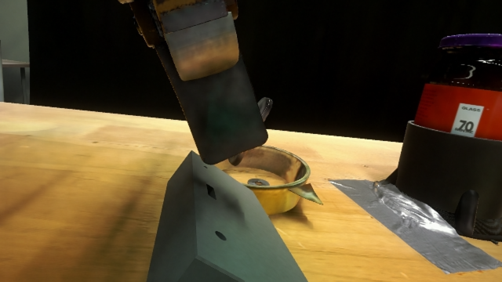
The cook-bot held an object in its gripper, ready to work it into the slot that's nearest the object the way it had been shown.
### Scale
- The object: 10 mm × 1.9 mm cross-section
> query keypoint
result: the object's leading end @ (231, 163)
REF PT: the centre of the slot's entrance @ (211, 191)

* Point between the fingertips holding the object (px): (230, 147)
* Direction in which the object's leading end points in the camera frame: [-0.49, 0.87, 0.07]
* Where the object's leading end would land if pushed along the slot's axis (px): (210, 191)
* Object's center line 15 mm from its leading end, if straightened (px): (257, 129)
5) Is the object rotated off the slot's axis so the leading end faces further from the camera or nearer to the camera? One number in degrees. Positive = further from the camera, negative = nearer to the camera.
3
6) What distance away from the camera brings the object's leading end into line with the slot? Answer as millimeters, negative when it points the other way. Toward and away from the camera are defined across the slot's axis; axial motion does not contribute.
0
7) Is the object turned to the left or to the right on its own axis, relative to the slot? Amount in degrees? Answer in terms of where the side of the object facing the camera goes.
6 degrees right
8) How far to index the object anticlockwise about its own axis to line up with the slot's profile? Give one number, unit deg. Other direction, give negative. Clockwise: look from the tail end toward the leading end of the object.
-6
